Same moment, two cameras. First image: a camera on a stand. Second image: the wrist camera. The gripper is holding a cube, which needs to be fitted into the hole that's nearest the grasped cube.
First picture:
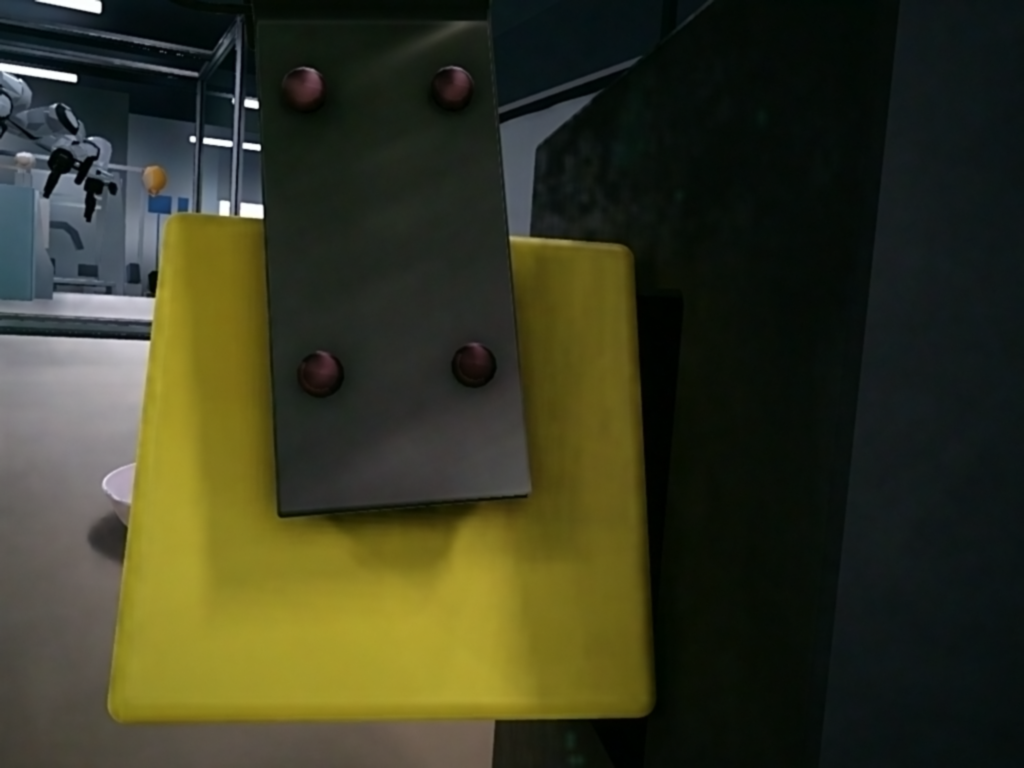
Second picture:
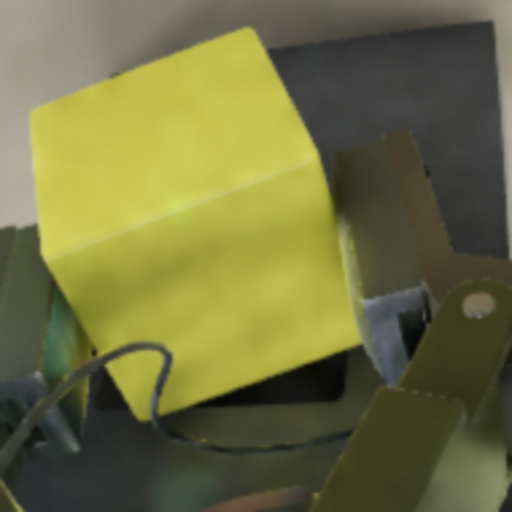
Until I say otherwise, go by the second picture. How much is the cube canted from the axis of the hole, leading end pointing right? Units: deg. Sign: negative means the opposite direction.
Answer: 0
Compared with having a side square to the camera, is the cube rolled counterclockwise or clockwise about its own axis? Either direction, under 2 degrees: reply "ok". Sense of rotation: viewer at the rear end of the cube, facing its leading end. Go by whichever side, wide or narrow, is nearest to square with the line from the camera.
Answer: Clockwise
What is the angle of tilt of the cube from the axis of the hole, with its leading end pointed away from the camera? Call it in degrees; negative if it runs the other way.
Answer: 0
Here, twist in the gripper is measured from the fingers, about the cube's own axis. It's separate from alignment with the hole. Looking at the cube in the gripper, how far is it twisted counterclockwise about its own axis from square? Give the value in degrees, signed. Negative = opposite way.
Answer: 10
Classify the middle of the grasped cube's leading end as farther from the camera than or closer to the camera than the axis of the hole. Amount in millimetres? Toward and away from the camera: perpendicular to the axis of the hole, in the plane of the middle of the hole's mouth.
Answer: 0.4 mm farther
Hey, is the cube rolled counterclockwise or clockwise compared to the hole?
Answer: Counterclockwise
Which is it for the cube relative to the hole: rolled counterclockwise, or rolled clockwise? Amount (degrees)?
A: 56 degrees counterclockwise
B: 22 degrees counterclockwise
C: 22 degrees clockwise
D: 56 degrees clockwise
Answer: B
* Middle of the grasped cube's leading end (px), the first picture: (589, 499)
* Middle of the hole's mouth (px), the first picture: (592, 497)
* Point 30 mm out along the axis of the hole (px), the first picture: (353, 489)
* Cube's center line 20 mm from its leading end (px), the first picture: (431, 495)
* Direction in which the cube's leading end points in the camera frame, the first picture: [0.99, 0.05, 0.16]
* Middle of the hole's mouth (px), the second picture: (232, 307)
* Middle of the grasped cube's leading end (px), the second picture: (229, 305)
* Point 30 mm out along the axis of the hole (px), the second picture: (189, 206)
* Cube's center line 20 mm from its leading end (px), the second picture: (202, 239)
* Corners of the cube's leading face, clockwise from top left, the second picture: (110, 272), (306, 199), (372, 343), (140, 428)
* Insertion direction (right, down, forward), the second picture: [0.27, 0.66, 0.70]
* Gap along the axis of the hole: 0.5 mm
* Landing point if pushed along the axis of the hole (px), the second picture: (230, 307)
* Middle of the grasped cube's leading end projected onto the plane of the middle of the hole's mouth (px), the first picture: (593, 499)
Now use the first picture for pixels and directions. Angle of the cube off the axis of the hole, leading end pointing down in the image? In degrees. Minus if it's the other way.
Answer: 0
